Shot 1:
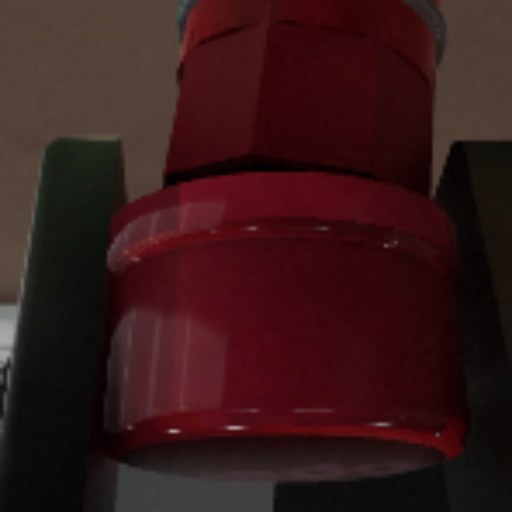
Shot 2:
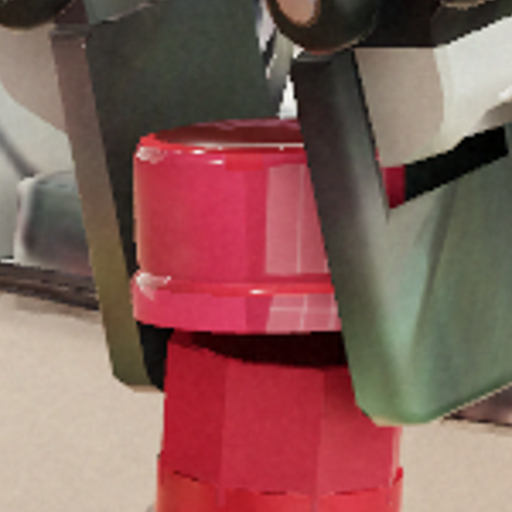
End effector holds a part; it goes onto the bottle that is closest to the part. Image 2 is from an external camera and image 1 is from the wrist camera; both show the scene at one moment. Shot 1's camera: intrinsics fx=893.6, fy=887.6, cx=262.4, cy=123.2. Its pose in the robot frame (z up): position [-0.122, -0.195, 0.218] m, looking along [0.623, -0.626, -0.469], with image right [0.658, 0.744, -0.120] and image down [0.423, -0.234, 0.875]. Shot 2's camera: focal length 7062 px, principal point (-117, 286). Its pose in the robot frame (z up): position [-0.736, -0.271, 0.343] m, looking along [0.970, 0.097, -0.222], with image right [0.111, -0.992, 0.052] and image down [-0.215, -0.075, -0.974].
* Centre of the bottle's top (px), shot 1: (290, 216)
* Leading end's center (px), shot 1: (279, 244)
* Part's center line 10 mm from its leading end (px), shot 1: (281, 363)
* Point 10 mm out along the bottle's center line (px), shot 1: (277, 327)
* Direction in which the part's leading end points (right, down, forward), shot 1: [0.00, -0.88, 0.47]
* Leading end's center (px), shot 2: (284, 311)
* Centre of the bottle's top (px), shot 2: (288, 341)
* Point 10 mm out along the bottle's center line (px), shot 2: (295, 240)
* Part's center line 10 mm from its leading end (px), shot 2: (281, 208)
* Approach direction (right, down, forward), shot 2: [-0.05, 0.97, 0.22]
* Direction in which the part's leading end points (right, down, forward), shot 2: [0.03, 0.99, 0.13]
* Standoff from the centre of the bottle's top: 3.3 mm
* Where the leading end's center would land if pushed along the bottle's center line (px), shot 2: (281, 344)
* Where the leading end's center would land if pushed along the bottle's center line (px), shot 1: (283, 208)

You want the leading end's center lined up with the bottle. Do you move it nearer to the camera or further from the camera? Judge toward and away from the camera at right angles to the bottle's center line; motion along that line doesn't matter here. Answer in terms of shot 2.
Further

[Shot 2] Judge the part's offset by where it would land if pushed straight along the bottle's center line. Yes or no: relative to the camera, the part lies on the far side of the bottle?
No

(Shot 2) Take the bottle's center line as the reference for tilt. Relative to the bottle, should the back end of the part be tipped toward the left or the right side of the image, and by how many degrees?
Toward the right side, 5.0 degrees

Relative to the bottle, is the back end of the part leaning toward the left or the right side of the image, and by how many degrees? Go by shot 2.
Toward the left side, 5.0 degrees

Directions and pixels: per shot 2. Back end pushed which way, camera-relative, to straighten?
Toward the camera.

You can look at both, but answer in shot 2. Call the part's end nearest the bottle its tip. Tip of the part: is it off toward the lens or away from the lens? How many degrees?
Toward the lens, 4.9°

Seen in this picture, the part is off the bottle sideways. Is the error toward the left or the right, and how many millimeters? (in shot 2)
Toward the left, 0.6 mm

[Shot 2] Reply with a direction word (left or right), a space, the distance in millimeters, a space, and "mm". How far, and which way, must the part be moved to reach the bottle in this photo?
right 0.6 mm

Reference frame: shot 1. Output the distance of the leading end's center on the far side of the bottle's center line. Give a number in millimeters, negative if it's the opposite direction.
-1.5

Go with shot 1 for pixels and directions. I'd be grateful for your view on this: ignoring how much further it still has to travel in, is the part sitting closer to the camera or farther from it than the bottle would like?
closer

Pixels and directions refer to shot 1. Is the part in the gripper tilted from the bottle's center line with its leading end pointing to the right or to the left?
Left

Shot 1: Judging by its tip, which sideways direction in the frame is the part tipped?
Left
